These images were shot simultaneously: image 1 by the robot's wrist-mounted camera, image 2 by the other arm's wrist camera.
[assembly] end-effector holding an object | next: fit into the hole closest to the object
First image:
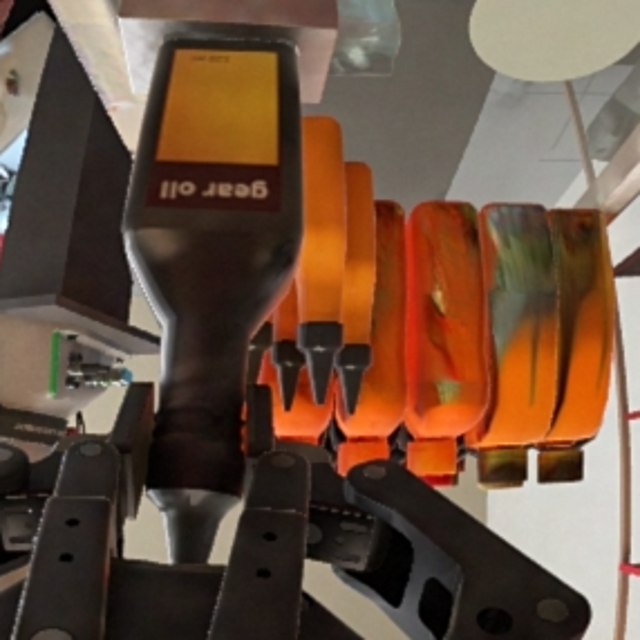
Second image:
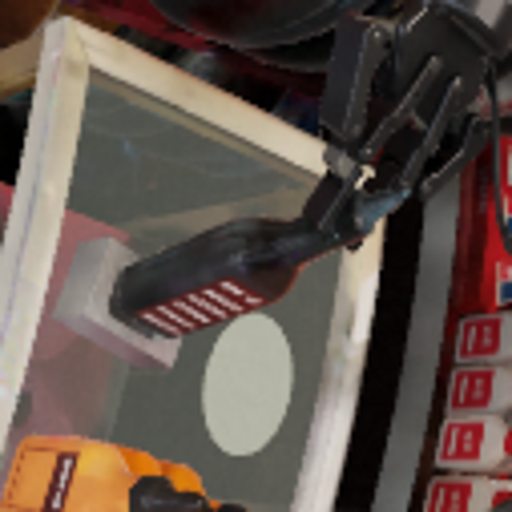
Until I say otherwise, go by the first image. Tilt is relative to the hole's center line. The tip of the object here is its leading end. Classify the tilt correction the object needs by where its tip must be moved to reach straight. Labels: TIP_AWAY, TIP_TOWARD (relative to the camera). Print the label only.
TIP_TOWARD
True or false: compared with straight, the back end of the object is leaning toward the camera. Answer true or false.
true
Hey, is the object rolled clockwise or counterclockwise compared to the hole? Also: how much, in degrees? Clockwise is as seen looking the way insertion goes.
counterclockwise, 2°
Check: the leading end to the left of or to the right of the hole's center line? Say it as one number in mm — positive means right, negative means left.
0.2
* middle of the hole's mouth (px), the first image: x=227, y=62
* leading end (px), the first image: x=227, y=68
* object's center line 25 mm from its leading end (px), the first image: x=224, y=108
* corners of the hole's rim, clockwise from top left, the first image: x=155, y=31, x=301, y=39, x=292, y=91, x=161, y=84
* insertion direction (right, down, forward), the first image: [0.06, -0.93, 0.37]
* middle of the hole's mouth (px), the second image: x=143, y=303
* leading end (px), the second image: x=147, y=303
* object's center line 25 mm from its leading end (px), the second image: x=175, y=292
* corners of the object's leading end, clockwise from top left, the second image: x=123, y=262, x=178, y=295, x=171, y=342, x=114, y=310
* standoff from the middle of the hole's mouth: 3.5 mm
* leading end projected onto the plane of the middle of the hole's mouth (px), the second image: x=144, y=303
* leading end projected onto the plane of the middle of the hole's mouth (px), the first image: x=228, y=61
